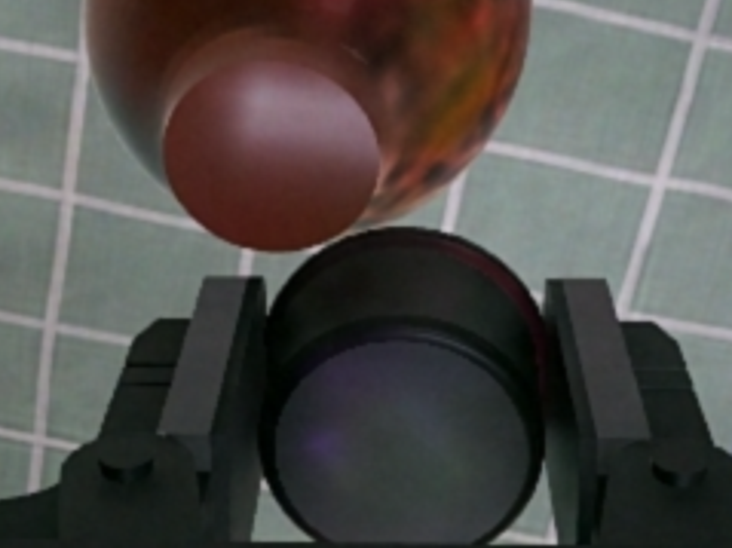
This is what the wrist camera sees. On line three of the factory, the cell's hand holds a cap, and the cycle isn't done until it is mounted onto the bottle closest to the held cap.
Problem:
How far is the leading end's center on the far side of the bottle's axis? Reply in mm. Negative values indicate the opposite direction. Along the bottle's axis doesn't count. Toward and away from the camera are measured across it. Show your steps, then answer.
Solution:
Leading end at [405, 356], bottle at [270, 159]
Gap along the axis ≈ 13.9 mm
Pushed straight on, it lands at [410, 291]
Its miss has a component of 108.0 px away from the camera
Scale that way ≈ 7.0 px/mm
Offset = 108.0 / 7.0 = 15.4 mm
Answer: 15.4
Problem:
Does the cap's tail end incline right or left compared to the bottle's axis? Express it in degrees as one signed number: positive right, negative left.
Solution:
0
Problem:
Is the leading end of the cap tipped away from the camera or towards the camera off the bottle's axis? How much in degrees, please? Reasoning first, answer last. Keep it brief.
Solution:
Leading end at [405, 356]
20 mm back along its center line: [400, 448]
If it were straight, that would be at [396, 468]
The difference has a component of 19.2 px towards the camera
At about 7.55 px/mm, that's 19.2 / 7.55 = 2.5 mm
Its tail end leans asin(2.5 / 20) = 7° that way, so its leading end points away from the camera
Answer: 7 degrees away
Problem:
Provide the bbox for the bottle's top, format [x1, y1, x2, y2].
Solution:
[161, 60, 379, 253]
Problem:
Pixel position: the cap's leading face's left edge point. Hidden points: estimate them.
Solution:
[262, 334]
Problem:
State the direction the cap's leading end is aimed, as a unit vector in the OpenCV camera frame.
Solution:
[0.06, -0.33, 0.94]
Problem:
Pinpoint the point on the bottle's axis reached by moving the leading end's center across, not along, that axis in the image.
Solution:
[256, 218]
